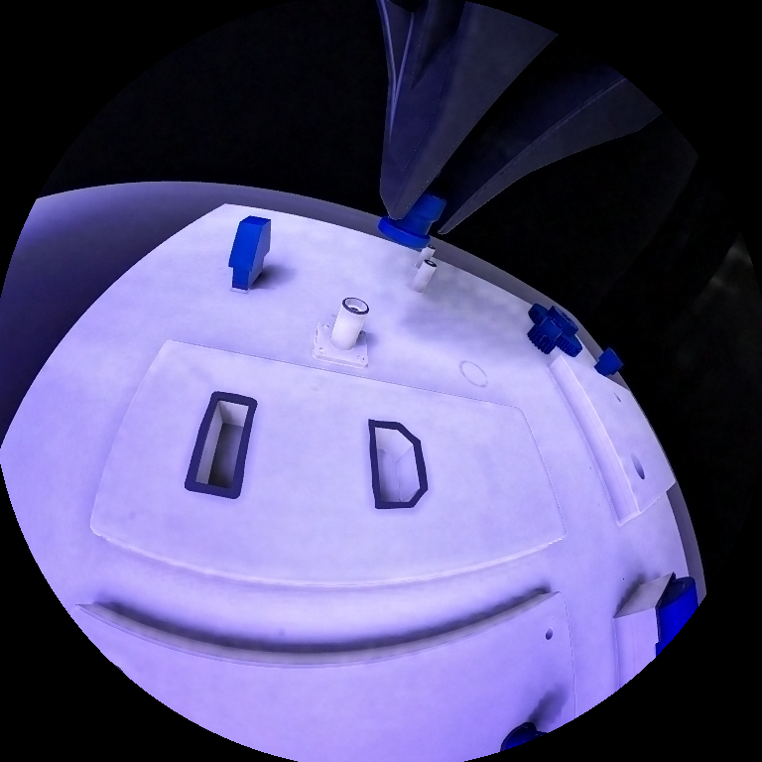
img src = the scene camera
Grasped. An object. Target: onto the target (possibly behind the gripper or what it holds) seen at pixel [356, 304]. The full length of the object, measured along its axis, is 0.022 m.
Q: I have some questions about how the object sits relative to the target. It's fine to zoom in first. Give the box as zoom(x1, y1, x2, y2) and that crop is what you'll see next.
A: zoom(270, 150, 470, 350)
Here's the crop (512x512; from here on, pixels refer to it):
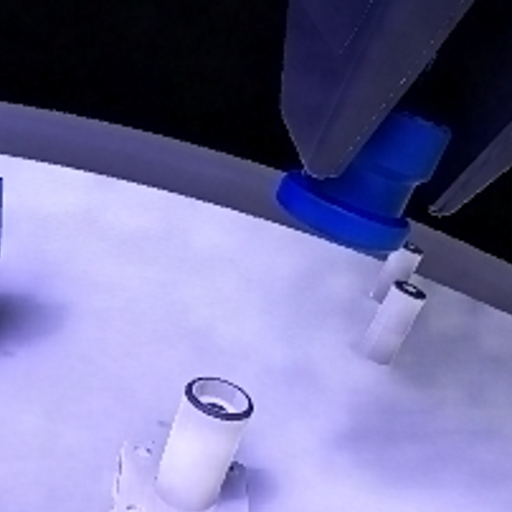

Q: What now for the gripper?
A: Shift the object 4.4 mm to the left and 5.1 mm nearer to the camera. Then push it straight on.
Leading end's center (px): (337, 222)
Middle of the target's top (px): (220, 395)
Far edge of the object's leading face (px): (342, 208)
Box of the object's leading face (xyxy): [273, 194, 399, 256]
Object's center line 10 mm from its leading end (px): (375, 143)
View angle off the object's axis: 76 degrees
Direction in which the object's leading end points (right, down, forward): [-0.36, 0.62, 0.69]
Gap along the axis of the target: 23.1 mm
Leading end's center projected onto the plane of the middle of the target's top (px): (263, 390)
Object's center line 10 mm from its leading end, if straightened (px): (375, 142)
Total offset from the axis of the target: 6.8 mm
